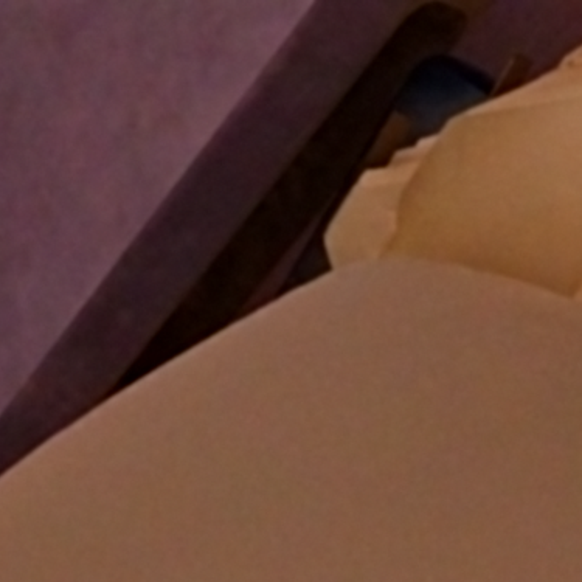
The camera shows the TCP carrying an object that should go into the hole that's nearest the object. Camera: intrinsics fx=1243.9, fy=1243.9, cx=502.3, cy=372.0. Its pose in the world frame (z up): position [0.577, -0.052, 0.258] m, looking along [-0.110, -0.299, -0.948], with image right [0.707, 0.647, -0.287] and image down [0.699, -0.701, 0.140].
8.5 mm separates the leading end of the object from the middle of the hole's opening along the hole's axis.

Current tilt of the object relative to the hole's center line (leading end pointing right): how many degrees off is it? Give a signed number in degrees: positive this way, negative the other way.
-8

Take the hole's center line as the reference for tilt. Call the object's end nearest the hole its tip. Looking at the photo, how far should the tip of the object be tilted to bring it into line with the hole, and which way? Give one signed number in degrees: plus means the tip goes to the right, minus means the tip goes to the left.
8°

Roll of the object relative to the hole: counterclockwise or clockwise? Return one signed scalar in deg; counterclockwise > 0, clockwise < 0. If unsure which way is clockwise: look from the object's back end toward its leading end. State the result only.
-1

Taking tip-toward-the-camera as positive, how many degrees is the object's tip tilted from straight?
-5 degrees

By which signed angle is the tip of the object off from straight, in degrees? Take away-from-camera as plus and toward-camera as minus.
+5°

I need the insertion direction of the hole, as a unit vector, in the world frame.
[-1.00, 0.00, 0.00]

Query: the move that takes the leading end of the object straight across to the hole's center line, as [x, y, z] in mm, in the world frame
[0.0, 1.7, -1.3]

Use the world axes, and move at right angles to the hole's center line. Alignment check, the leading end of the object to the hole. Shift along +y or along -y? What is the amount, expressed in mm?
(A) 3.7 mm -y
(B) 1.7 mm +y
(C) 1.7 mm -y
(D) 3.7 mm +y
B
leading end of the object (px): (302, 275)
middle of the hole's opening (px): (274, 227)
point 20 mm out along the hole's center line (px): (365, 319)
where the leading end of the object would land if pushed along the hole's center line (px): (264, 236)
